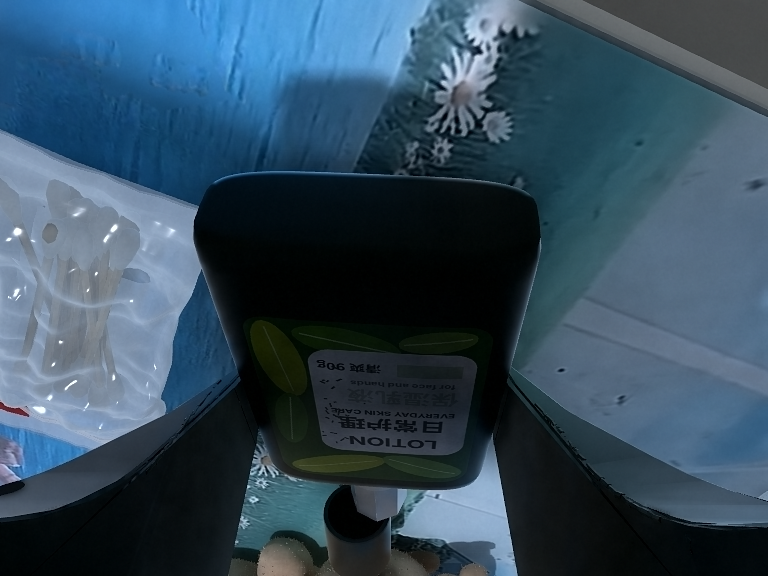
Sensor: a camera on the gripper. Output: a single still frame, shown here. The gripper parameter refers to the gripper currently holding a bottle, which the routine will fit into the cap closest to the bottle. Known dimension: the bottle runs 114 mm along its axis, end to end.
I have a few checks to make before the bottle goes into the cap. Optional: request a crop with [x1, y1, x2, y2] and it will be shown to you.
[230, 316, 490, 576]
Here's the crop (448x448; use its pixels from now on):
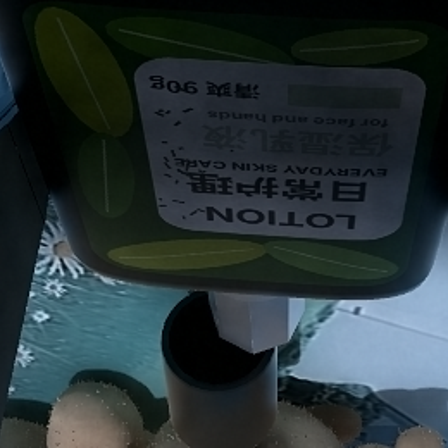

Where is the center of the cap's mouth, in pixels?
(218, 336)

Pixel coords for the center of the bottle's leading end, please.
(256, 306)

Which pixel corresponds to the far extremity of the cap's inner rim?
(217, 292)

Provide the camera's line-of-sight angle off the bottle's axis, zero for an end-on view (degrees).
22.8°

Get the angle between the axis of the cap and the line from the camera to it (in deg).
30.8°

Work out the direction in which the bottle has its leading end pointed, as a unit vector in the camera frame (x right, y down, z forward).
[0.01, 0.66, 0.75]

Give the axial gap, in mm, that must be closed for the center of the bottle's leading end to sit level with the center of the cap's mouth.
9.4 mm

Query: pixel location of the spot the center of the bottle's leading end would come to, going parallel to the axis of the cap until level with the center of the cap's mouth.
(257, 335)

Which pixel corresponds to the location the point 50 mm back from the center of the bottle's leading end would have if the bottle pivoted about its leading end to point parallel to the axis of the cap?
(251, 115)

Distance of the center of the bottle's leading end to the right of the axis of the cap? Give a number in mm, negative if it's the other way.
+7.0

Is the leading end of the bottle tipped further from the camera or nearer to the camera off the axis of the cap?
Further

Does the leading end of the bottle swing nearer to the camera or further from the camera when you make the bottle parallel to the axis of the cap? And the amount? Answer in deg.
Nearer, 9.3°

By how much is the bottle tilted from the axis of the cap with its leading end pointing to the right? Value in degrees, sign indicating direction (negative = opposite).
+0.7

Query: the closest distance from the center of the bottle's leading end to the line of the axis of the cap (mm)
7.0 mm
